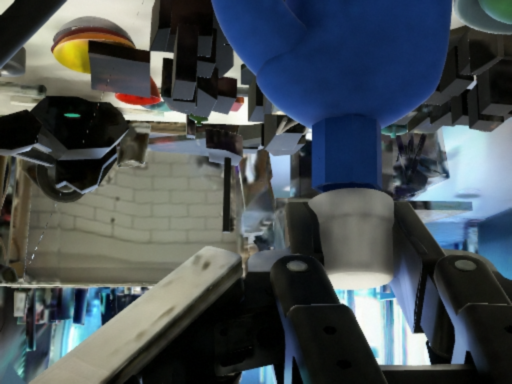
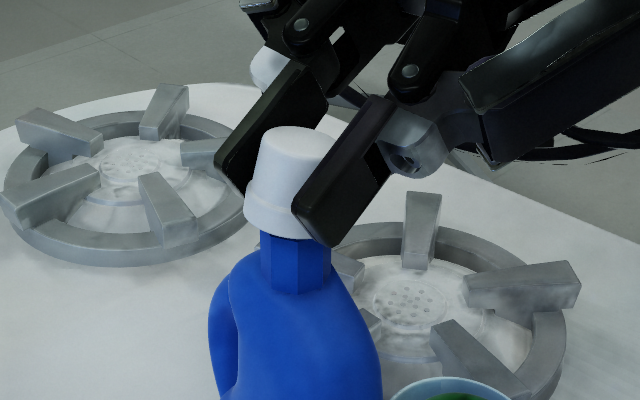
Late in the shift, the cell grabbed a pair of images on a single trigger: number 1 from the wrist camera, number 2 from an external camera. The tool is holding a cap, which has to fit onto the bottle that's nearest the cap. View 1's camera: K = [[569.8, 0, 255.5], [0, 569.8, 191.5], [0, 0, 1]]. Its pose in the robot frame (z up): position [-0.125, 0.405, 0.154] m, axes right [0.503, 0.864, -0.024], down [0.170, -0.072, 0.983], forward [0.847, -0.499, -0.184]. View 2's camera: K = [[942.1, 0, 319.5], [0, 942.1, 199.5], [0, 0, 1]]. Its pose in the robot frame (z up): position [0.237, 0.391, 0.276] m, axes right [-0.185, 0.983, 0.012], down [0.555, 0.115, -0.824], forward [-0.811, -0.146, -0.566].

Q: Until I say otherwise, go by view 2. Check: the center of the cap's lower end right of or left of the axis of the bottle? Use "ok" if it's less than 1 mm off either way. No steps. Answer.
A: Left

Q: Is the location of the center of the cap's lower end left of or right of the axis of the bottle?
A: Left

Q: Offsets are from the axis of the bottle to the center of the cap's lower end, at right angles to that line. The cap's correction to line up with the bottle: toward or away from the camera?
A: Away

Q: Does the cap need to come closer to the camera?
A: No.

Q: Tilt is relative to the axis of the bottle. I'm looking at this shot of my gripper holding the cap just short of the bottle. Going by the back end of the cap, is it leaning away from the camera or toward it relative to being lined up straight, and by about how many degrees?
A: Away from the camera, 9°

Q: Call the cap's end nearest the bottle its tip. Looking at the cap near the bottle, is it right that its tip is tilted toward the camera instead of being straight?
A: Yes
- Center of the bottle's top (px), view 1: [346, 188]
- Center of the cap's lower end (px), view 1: [349, 205]
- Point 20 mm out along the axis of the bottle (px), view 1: [347, 258]
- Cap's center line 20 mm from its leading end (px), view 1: [353, 270]
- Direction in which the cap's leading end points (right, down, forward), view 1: [0.01, -0.91, 0.40]
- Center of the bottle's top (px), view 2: [295, 220]
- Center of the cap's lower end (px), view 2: [288, 217]
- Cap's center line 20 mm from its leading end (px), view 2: [301, 150]
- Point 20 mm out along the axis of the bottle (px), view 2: [295, 159]
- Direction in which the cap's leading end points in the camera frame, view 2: [-0.18, 0.89, 0.42]
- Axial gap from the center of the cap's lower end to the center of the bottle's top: 4.1 mm
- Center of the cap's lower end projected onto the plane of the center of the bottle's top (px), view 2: [288, 229]
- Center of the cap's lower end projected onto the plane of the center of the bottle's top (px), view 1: [349, 191]

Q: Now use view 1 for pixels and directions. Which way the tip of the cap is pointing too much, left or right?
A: It points too much to the left.

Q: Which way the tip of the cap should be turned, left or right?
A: It should be turned to the right.
